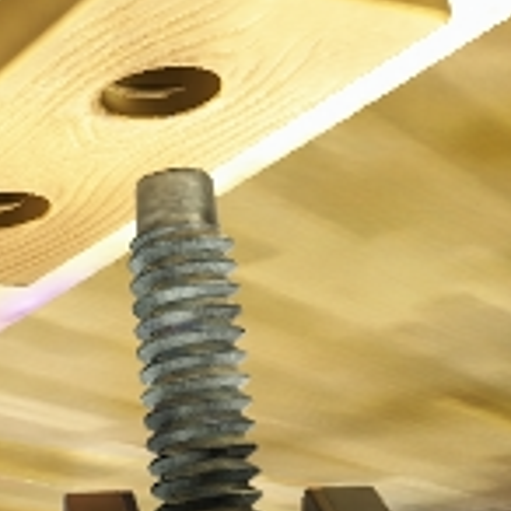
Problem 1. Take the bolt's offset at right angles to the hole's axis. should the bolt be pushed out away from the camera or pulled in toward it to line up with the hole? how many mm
pushed out away from the camera, 2.1 mm
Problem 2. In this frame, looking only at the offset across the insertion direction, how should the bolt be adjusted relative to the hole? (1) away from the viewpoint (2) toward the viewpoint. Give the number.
1
